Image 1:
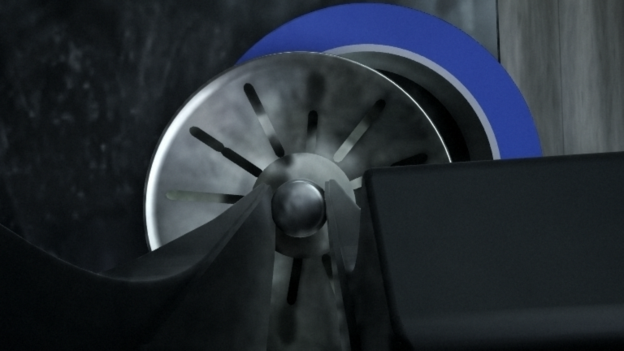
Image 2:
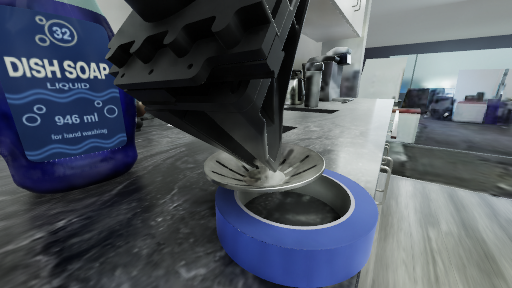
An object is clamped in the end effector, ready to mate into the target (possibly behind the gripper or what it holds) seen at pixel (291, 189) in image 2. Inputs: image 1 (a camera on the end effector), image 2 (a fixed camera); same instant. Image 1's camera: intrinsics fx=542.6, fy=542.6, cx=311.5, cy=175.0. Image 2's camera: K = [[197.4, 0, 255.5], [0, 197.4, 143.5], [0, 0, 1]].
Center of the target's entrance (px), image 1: (366, 180)
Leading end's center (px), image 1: (302, 204)
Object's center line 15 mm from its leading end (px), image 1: (299, 210)
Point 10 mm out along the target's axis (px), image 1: (369, 180)
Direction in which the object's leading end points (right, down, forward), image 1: [0.03, -0.05, 1.00]
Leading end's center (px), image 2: (264, 179)
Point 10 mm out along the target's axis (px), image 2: (292, 176)
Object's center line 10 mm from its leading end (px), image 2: (263, 167)
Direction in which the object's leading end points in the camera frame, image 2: [0.05, 0.95, 0.30]
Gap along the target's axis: 5.0 mm
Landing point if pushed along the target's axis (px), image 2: (263, 185)
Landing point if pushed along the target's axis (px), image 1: (303, 203)
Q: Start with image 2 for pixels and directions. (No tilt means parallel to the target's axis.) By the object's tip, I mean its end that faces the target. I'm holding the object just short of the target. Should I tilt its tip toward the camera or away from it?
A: Toward the camera.
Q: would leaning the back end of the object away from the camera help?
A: yes
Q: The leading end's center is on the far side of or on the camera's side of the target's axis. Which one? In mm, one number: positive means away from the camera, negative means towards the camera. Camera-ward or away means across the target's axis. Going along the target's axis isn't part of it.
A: 3.3
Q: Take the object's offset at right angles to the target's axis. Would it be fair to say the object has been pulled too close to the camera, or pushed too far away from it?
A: pushed
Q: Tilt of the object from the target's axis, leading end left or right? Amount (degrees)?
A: Right, 3°
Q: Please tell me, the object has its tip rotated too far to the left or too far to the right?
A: Too far to the right.
